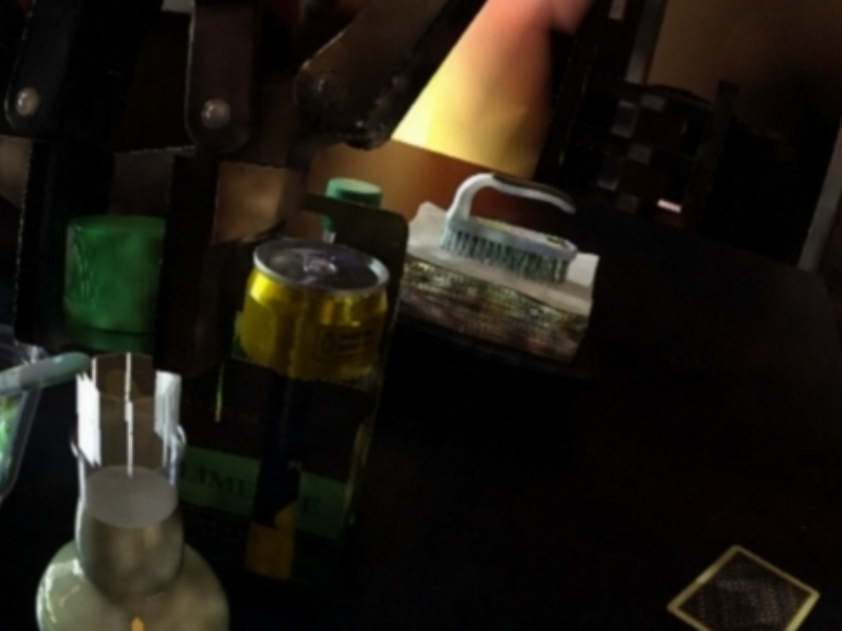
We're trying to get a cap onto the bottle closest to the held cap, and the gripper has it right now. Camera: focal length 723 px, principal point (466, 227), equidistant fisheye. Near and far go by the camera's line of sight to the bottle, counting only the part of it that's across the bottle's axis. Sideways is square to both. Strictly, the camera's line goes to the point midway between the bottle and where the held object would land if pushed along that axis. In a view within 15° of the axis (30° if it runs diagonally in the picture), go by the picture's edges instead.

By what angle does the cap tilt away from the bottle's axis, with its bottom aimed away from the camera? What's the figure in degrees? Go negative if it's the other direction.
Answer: -10
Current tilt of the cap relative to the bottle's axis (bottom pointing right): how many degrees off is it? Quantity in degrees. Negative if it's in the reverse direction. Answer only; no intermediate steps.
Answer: 2
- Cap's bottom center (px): (129, 333)
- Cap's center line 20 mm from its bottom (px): (133, 228)
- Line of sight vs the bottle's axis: 60 degrees
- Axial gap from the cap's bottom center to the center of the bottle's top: 9.1 mm
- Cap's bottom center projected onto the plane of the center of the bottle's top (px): (127, 374)
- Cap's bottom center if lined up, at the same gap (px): (131, 334)
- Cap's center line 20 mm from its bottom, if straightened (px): (136, 234)
